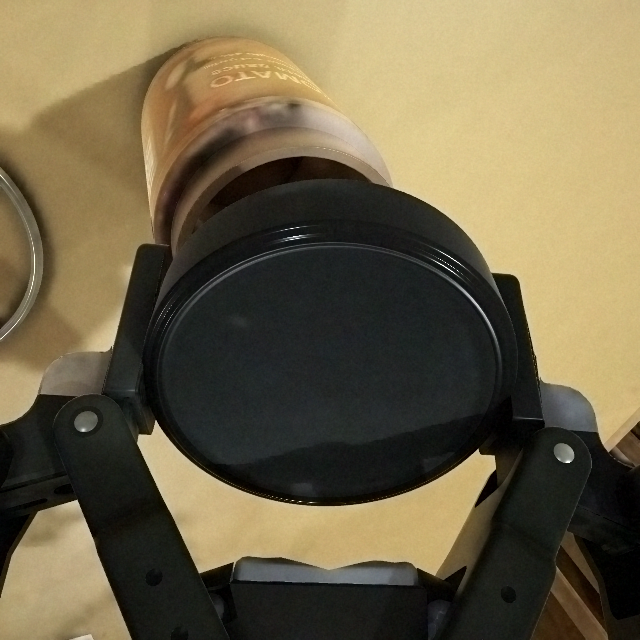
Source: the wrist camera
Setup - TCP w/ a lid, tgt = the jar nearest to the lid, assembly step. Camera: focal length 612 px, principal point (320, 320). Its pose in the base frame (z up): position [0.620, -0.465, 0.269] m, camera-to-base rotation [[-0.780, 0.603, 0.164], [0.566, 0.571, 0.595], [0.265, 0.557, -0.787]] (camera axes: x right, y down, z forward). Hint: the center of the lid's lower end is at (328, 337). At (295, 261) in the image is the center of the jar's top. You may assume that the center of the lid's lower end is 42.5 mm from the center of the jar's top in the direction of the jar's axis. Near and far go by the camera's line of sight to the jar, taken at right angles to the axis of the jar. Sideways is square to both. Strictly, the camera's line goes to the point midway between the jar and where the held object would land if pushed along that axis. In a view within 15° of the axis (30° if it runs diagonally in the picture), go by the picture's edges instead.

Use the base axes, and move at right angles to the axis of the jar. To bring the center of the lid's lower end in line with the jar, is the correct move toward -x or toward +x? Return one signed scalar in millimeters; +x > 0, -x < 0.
0.5

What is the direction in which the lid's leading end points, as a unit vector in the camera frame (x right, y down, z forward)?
[-0.01, -0.58, 0.81]

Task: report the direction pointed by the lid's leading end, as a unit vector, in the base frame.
[-0.21, 0.14, -0.97]

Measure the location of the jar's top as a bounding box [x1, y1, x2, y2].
[175, 145, 406, 356]

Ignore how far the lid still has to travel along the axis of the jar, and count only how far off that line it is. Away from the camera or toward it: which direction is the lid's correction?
Away from the camera.

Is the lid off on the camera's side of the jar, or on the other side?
the camera's side

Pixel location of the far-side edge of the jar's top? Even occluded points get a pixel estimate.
(334, 343)

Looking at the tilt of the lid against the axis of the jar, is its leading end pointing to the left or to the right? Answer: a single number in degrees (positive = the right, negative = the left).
14

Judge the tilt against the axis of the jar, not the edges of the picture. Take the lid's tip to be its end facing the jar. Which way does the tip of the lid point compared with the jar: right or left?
Right

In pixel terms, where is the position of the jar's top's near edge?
(246, 157)

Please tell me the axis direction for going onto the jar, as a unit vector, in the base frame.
[0.00, 0.00, -1.00]

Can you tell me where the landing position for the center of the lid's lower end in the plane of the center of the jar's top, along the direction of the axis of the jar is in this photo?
(285, 247)
